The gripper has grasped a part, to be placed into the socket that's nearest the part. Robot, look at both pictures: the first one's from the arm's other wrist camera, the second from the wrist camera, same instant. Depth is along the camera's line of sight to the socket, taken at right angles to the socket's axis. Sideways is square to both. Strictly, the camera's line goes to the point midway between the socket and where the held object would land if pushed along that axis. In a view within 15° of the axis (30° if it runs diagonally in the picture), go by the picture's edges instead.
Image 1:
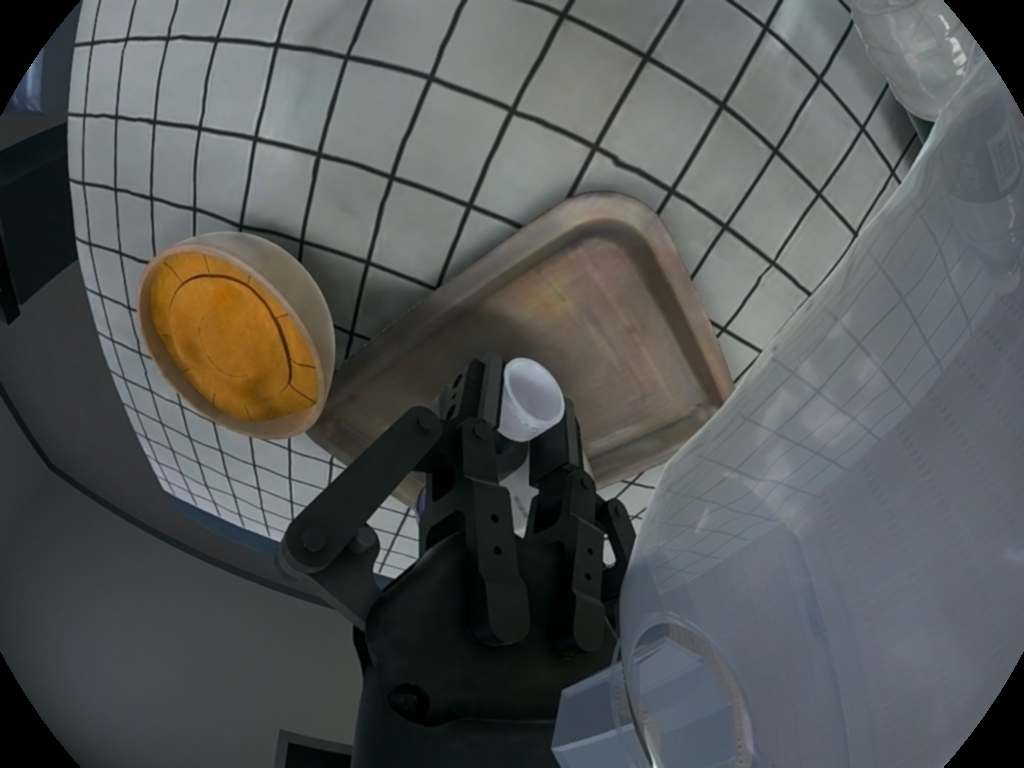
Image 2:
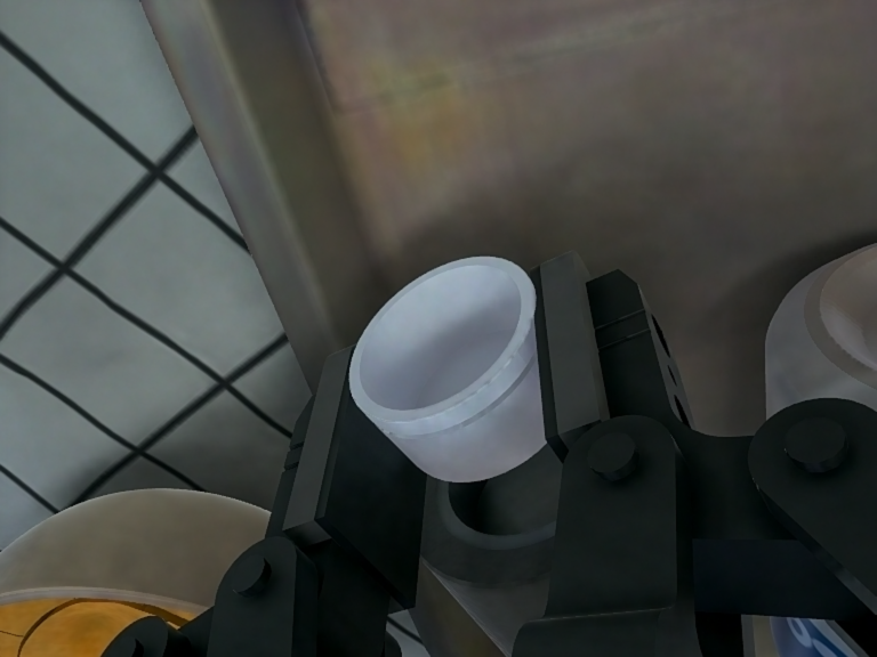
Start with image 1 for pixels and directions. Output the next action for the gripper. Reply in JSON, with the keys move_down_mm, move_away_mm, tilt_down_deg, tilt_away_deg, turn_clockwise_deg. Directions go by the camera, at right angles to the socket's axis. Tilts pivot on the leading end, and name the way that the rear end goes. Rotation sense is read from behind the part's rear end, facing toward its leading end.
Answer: {"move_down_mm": -2.8, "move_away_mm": 2.0, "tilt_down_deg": -4, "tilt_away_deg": 6, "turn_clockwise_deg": 0}
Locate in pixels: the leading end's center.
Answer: (510, 409)
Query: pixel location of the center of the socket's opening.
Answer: (486, 423)
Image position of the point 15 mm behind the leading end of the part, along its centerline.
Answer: (533, 392)
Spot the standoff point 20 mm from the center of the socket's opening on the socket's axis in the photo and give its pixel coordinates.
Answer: (513, 398)
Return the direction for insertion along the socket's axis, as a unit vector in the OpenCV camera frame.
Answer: [-0.60, 0.59, 0.54]
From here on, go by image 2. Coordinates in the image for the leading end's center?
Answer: (490, 401)
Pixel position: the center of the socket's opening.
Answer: (529, 456)
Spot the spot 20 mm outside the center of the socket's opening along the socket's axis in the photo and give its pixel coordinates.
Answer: (472, 375)
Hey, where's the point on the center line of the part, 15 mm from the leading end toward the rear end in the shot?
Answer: (443, 340)
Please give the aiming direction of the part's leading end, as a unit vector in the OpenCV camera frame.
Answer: [0.50, 0.63, 0.59]
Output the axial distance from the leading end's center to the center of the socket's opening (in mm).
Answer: 16.5 mm
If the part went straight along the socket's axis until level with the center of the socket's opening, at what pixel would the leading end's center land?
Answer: (537, 468)
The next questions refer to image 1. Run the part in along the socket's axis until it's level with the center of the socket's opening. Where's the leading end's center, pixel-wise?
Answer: (488, 430)
